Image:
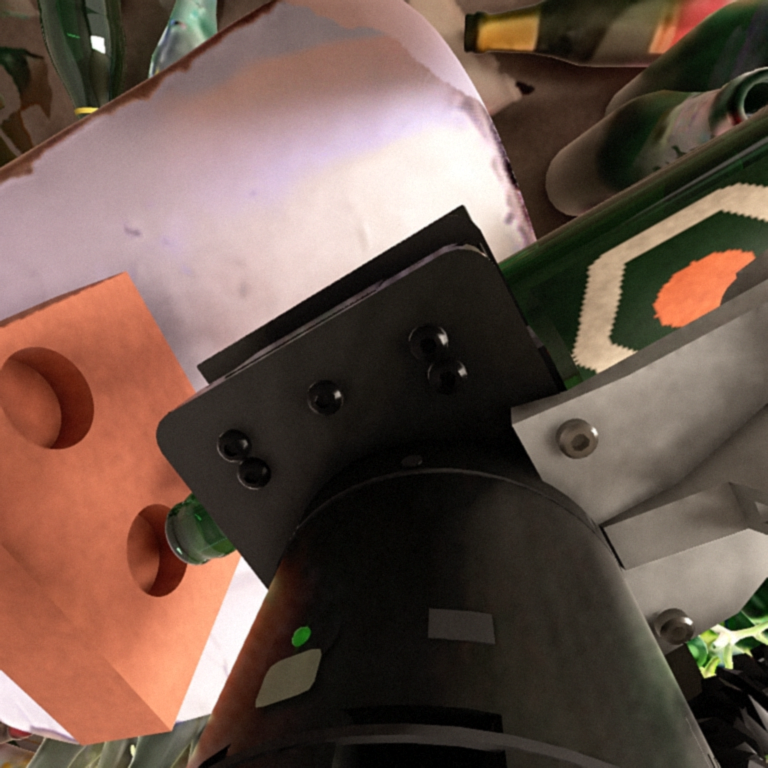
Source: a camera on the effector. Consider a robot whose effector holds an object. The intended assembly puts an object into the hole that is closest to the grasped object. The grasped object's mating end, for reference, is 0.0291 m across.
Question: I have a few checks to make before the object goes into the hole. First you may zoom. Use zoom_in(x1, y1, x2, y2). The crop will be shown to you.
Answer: zoom_in(70, 440, 280, 650)
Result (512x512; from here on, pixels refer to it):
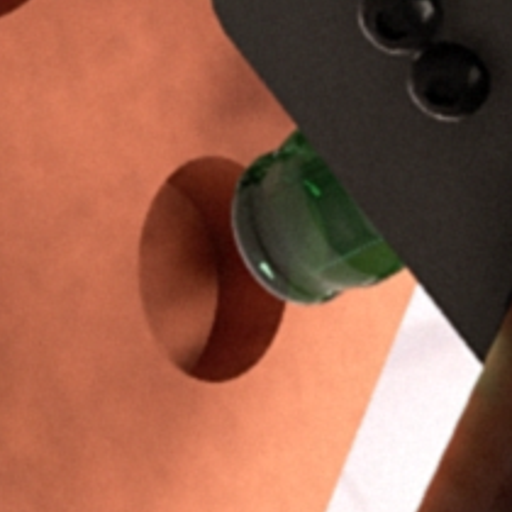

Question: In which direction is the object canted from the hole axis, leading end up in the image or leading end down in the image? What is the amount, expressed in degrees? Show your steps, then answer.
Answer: Leading end at (286, 233)
10 mm back along its center line: (334, 206)
If it were straight, that would be at (338, 220)
The difference has a component of 14.1 px up in the image
At about 6.19 px/mm, that's 14.1 / 6.19 = 2.3 mm
Its back end leans asin(2.3 / 10) = 13° that way, so its leading end points down in the image
=> 13 deg down

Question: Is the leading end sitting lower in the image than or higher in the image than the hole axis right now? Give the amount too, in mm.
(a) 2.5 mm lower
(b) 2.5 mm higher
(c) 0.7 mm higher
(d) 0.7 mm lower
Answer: b

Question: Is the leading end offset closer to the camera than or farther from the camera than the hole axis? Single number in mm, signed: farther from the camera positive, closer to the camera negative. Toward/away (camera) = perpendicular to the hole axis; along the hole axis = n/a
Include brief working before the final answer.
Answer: Leading end at (286, 233), hole at (220, 265)
Gap along the axis ≈ 5.5 mm
Pushed straight in, it lands at (257, 240)
Its miss has a component of 40.4 px farther from the camera
Scale that way ≈ 4.16 px/mm
Offset = 40.4 / 4.16 = 9.7 mm
=> +9.7
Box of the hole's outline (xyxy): [137, 156, 289, 382]
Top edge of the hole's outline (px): (206, 156)
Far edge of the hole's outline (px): (287, 248)
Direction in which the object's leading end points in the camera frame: [-0.86, 0.48, 0.14]
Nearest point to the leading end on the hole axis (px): (250, 258)
